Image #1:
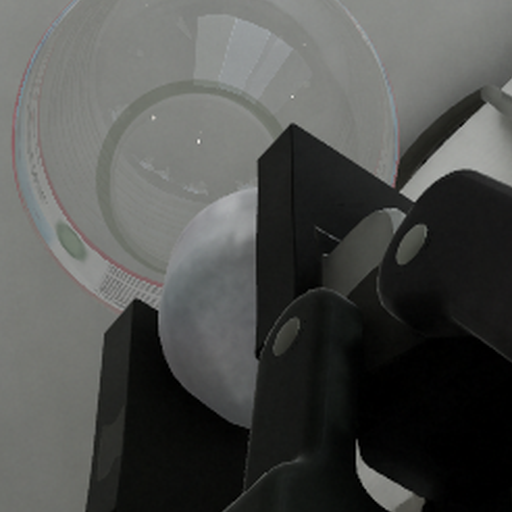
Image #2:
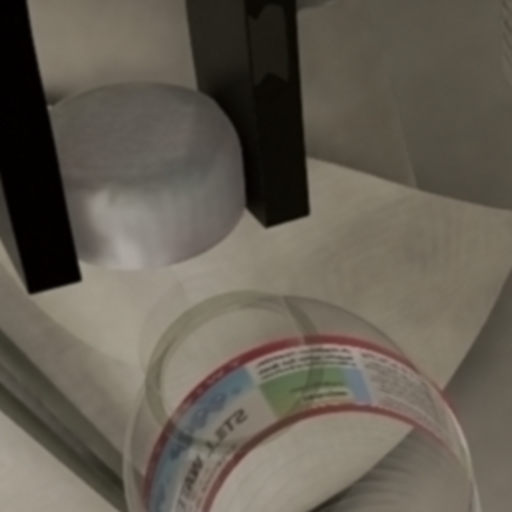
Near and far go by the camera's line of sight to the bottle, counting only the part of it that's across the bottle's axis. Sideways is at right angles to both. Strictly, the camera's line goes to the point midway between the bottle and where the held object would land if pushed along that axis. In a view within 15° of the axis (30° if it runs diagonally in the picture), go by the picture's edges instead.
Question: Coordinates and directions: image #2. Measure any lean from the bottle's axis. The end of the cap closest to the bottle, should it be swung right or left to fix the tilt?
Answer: It should be swung right.
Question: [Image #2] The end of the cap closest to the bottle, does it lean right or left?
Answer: It leans left.
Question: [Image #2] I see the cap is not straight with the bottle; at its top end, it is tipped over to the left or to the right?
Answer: It is tipped to the right.
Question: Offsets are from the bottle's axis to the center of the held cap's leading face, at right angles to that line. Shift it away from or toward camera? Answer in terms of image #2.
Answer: Toward
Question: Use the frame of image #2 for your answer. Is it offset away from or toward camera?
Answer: Away
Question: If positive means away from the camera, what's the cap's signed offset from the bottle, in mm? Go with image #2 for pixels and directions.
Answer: +14.9 mm
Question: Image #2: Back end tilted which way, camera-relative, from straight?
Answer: Away from the camera.
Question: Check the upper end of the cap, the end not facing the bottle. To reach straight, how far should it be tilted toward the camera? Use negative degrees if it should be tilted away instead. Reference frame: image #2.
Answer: 7°
